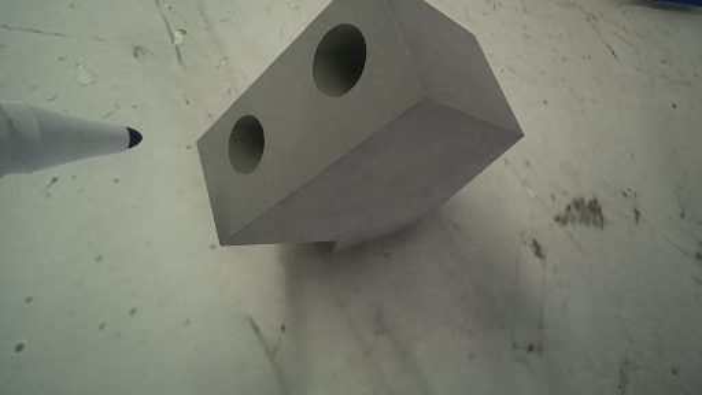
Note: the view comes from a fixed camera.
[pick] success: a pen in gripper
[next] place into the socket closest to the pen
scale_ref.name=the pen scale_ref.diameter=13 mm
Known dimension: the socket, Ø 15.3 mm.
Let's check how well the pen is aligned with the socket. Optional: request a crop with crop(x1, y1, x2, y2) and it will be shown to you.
crop(0, 0, 350, 350)
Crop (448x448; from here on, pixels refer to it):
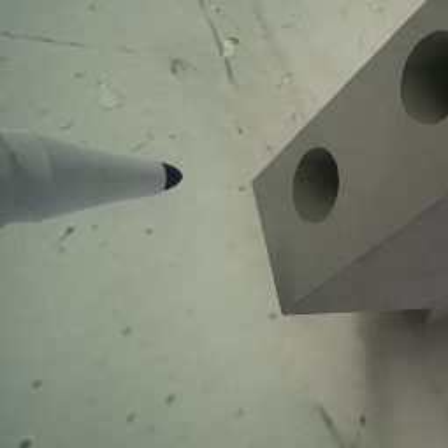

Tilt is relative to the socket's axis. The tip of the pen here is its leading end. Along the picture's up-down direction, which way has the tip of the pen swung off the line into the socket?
Upward
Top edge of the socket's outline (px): (319, 147)
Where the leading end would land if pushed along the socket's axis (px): (319, 195)
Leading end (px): (182, 176)
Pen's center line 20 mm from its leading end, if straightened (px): (33, 155)

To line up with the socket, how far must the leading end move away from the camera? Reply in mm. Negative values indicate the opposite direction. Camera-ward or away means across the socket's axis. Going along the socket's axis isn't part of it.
2.0
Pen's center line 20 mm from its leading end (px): (49, 177)
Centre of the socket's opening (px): (314, 185)
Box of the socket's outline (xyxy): [292, 147, 338, 224]
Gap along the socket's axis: 26.7 mm
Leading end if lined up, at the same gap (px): (178, 165)

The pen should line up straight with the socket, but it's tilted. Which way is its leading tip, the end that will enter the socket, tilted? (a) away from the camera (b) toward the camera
a

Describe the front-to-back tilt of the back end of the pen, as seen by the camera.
Leaning toward the camera
